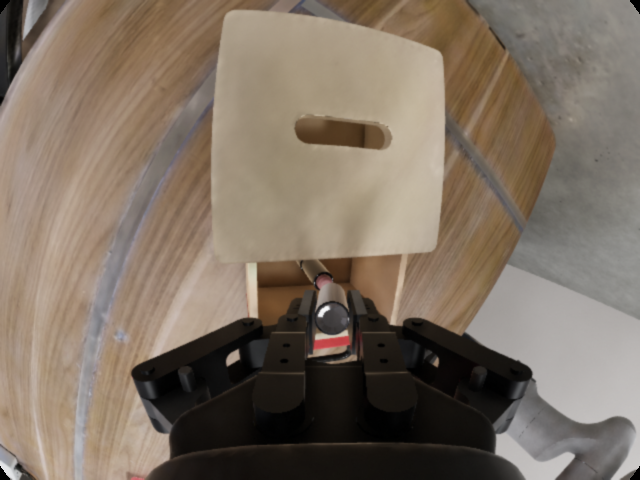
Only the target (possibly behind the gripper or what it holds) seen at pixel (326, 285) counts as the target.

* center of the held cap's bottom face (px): [331, 295]
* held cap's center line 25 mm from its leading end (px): [331, 304]
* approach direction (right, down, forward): [-0.28, -0.23, 0.93]
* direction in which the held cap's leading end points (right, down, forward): [0.04, 0.00, 1.00]
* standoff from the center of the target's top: 12.5 mm
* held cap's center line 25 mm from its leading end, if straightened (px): [344, 312]
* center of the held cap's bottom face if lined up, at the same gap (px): [331, 292]
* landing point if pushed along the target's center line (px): [326, 288]
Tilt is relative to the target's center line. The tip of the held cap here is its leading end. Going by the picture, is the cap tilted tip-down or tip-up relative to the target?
tip-down
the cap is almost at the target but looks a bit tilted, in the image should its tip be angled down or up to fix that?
its tip should be angled up.
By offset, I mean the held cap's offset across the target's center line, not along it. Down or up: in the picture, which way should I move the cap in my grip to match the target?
up
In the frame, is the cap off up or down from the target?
down
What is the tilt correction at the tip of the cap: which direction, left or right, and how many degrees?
Left, 18°
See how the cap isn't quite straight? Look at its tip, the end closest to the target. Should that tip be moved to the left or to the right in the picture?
Left
